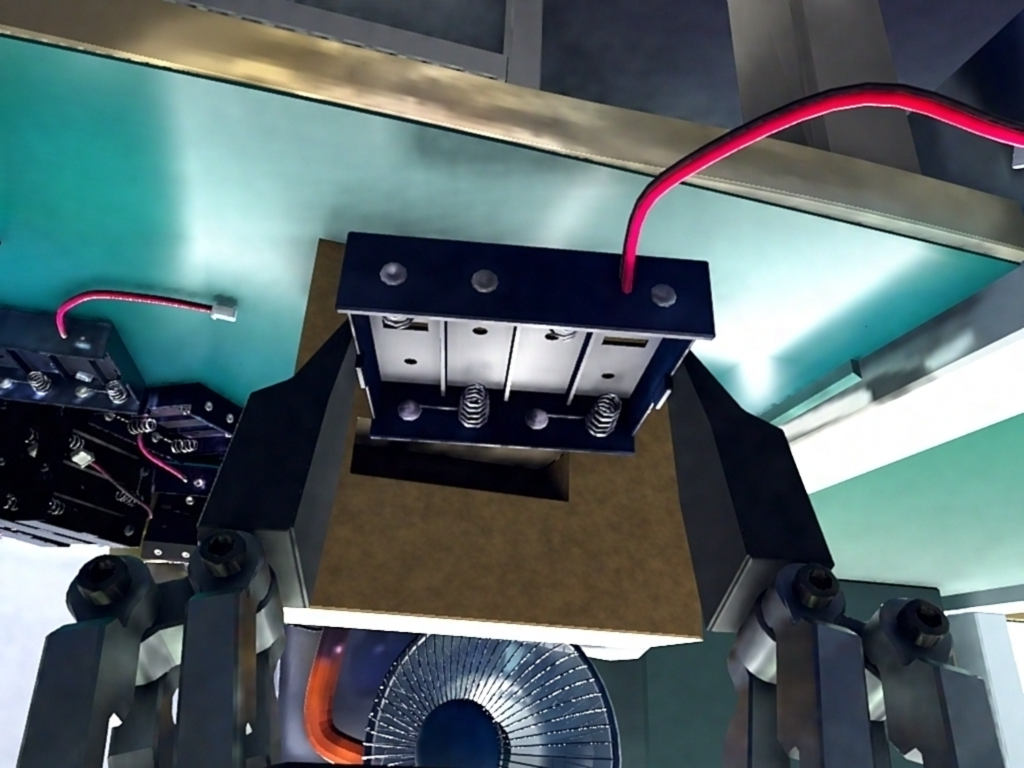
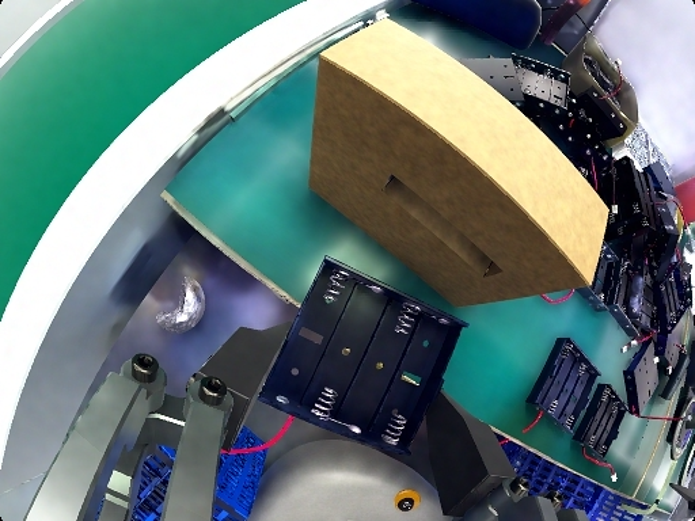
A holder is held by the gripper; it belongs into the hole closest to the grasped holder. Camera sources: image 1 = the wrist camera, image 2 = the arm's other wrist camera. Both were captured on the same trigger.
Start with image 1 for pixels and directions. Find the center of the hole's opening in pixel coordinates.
(466,460)
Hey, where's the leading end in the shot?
(504,418)
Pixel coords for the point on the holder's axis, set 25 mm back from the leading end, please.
(513,372)
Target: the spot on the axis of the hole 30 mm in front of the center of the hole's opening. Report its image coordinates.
(497,426)
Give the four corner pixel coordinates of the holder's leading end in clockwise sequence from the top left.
(378,379), (631,397), (633,457), (369,439)
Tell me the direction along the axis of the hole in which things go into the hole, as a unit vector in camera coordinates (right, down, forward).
[-0.32, 0.38, 0.87]
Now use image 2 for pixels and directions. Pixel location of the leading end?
(397,291)
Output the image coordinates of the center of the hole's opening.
(442,229)
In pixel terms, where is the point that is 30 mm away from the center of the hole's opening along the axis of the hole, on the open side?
(404,283)
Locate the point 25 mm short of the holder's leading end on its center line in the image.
(371,350)
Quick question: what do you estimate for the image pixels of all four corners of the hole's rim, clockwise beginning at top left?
(391,173), (503,271), (483,277), (381,190)
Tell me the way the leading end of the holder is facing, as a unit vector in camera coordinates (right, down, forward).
[0.42, -0.88, 0.22]
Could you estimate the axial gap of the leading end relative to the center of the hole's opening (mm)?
34.7
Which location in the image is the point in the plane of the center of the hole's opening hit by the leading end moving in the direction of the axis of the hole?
(441,229)
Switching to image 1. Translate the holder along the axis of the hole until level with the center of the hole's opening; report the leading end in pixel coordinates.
(467,459)
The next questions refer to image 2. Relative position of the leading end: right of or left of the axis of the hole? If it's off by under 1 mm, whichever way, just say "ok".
ok
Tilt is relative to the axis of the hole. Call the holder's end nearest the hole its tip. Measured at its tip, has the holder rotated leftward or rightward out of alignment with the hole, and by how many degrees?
Leftward, 13°
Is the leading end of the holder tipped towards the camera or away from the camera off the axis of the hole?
towards
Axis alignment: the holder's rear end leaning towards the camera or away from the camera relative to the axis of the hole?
away
